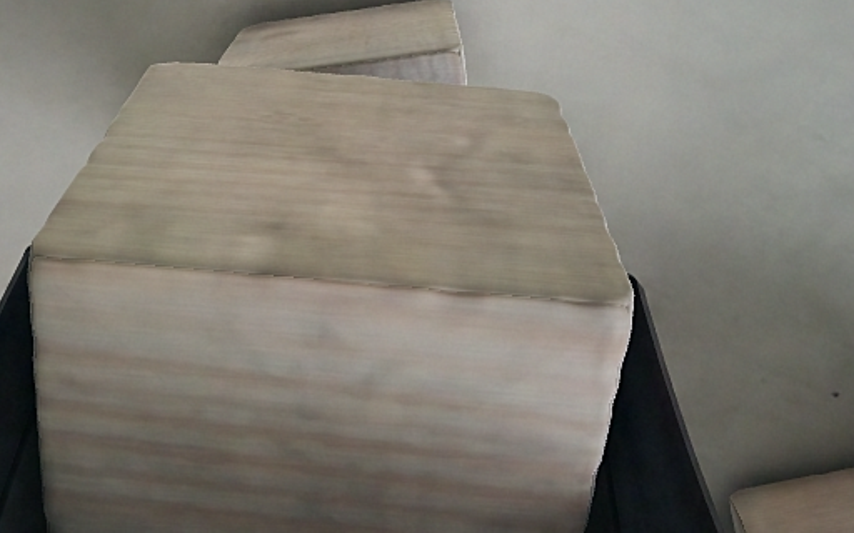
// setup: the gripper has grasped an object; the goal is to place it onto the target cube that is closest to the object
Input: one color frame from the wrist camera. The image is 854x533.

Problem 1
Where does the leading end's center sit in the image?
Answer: (341, 248)
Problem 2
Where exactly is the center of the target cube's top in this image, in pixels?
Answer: (350, 188)
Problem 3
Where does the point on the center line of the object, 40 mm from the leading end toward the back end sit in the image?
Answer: (318, 444)
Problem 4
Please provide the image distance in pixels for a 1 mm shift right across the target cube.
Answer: 6.6
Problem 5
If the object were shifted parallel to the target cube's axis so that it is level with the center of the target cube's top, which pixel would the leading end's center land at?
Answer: (349, 189)
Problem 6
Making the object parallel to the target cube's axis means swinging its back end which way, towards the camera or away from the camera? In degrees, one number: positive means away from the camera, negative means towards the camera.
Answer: -4.6
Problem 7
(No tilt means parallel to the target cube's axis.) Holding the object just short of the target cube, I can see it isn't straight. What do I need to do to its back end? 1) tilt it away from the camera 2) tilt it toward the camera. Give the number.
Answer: 2
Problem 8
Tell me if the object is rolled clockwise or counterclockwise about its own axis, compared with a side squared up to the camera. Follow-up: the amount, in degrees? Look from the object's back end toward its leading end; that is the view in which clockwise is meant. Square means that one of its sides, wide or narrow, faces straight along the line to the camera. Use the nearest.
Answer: counterclockwise, 1.6°
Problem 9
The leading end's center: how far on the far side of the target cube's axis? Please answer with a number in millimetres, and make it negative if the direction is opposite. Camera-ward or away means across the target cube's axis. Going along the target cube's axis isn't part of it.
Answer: 0.3
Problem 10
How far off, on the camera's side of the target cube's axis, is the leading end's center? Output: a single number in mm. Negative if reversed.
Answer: -0.3
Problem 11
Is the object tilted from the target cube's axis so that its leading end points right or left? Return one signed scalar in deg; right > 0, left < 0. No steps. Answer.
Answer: -0.7
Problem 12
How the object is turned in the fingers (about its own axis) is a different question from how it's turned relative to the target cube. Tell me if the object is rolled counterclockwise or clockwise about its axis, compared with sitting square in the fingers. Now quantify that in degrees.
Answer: clockwise, 1.0°
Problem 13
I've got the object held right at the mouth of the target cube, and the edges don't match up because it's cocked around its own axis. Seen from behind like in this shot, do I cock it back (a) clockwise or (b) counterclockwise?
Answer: b
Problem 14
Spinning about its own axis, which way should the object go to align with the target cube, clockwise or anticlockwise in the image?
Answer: It should go anticlockwise.
